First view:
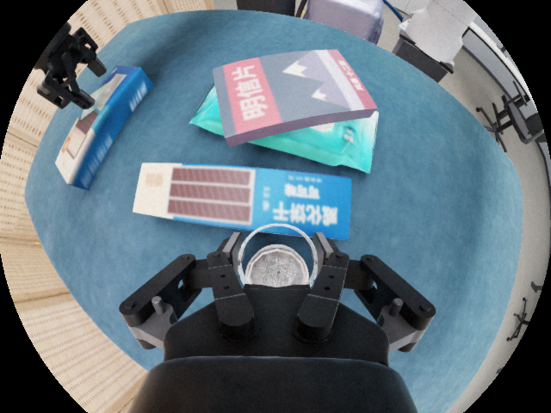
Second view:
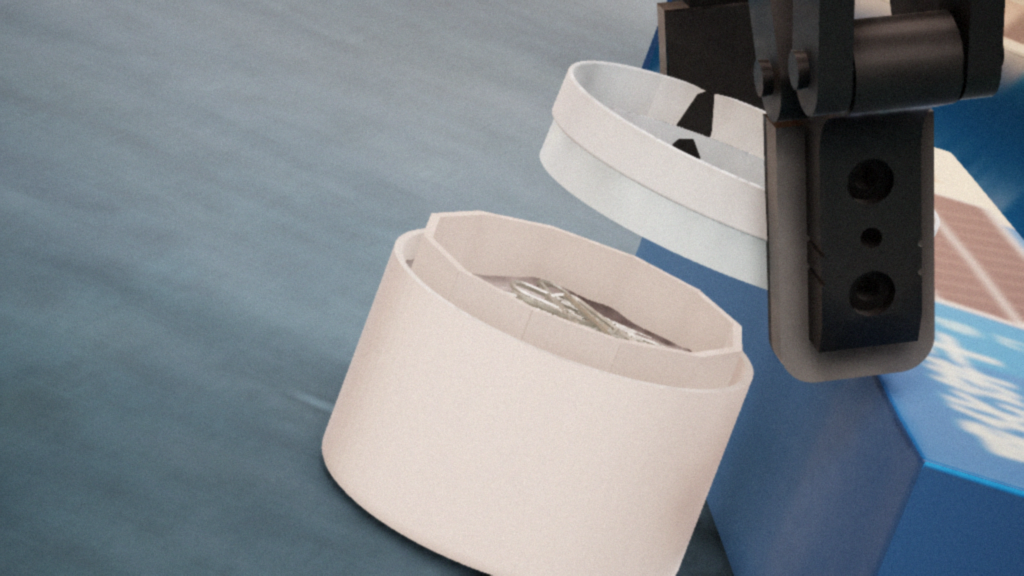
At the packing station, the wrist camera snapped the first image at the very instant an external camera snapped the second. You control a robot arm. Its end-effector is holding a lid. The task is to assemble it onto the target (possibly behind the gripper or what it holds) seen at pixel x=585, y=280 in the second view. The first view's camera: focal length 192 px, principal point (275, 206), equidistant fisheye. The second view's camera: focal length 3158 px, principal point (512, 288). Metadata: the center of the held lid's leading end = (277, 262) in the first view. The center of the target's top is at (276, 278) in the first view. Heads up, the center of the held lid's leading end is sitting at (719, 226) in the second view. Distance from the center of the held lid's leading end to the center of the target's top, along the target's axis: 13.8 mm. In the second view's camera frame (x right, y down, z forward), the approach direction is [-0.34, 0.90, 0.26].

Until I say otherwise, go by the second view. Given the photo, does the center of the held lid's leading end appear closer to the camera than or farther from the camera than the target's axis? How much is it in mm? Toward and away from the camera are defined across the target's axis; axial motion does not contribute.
Farther, 4.6 mm
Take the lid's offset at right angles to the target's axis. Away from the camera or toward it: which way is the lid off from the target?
away
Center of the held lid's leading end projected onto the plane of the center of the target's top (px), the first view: (277, 260)
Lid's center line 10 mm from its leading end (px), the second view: (746, 164)
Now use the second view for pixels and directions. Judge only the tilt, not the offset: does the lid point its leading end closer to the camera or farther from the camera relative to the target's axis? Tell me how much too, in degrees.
Closer, 1°
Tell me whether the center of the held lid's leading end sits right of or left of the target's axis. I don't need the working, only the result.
Right
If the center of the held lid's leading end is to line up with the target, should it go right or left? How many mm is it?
Left, 15.5 mm
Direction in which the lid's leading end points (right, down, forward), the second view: [-0.37, 0.89, 0.25]
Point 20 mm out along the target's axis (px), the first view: (277, 284)
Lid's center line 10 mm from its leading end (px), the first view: (277, 263)
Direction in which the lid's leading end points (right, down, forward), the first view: [0.01, 0.19, 0.98]
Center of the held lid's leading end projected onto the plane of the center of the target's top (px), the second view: (686, 311)
